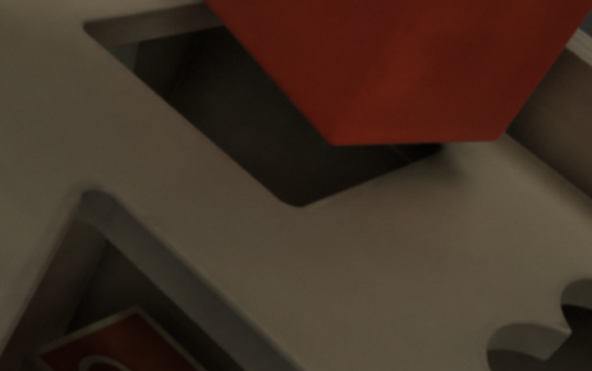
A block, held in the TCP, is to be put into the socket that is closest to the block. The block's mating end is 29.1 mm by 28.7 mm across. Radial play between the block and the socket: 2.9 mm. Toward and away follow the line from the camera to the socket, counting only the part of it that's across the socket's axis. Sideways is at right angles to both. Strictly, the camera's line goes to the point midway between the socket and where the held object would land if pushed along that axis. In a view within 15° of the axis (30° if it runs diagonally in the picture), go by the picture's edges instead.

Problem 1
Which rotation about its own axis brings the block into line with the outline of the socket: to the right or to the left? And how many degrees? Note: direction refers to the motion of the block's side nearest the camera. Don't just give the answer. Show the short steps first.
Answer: Across its leading end, its midline runs from (283, 3) to (419, 147)
Matched to the socket, that would run from (262, 4) to (438, 144)
So it's rolled about 15° to the left
Answer: Right, 15°

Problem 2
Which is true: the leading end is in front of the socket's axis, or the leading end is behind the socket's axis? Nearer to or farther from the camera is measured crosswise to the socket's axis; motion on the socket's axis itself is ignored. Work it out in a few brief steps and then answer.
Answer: Leading end at (347, 72), socket at (269, 89)
Gap along the axis ≈ 4.3 mm
Pushed straight in, it lands at (329, 103)
Its miss has a component of 15.7 px away from the viewer
Scale that way ≈ 3.59 px/mm
Offset = 15.7 / 3.59 = 4.4 mm
Answer: Behind

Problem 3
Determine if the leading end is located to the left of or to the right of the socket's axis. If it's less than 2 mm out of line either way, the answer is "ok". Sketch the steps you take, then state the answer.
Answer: Leading end at (347, 72), socket at (269, 89)
Gap along the axis ≈ 4.3 mm
Pushed straight in, it lands at (329, 103)
Its miss has a component of 60.0 px to the right
Scale that way ≈ 8.25 px/mm
Offset = 60.0 / 8.25 = 7.3 mm
Answer: Right
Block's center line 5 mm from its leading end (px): (369, 33)
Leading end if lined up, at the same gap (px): (286, 56)
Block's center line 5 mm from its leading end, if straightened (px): (370, 33)
